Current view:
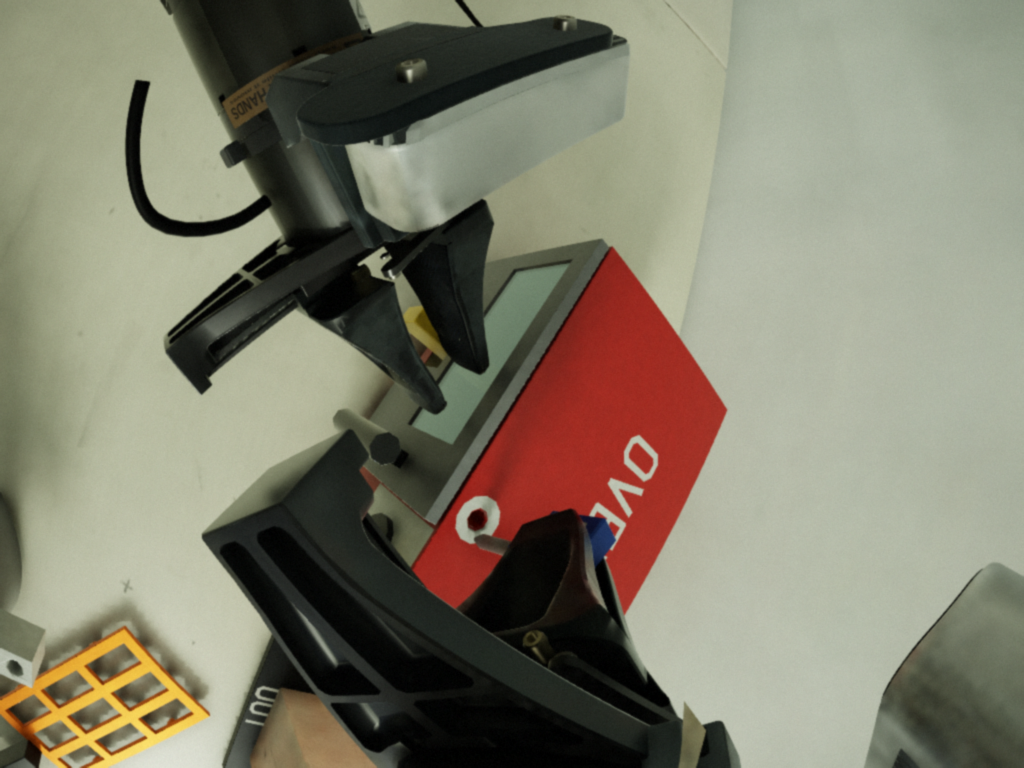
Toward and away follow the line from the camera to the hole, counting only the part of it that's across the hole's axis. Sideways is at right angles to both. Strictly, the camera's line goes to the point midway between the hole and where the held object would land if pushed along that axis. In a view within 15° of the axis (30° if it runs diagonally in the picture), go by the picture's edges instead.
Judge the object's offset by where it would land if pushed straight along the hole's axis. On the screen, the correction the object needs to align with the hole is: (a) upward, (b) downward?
(a) upward
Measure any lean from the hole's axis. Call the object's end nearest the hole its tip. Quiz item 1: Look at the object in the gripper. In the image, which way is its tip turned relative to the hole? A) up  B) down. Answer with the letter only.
B
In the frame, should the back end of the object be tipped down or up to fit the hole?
down
